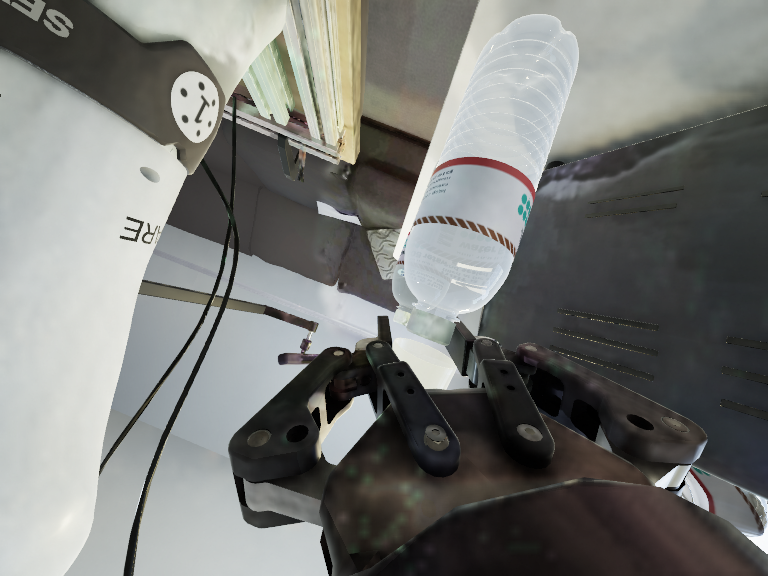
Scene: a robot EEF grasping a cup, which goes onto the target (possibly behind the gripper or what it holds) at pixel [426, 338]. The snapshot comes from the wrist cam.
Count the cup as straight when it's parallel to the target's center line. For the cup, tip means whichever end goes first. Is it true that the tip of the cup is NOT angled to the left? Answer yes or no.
yes
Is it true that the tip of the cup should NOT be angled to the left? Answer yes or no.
no
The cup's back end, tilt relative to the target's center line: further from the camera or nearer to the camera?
further
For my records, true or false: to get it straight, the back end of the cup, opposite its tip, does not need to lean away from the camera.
True
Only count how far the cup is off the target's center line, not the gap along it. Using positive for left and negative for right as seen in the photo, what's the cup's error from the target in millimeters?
-2.0 mm
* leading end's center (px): (425, 351)
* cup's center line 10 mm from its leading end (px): (419, 367)
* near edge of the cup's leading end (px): (422, 360)
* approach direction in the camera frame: [0.36, -0.93, 0.09]
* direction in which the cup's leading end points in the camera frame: [0.35, -0.93, -0.07]
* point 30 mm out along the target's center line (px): (408, 386)
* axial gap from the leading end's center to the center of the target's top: 0.77 cm
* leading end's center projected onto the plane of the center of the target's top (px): (429, 339)
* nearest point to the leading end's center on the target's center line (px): (421, 350)
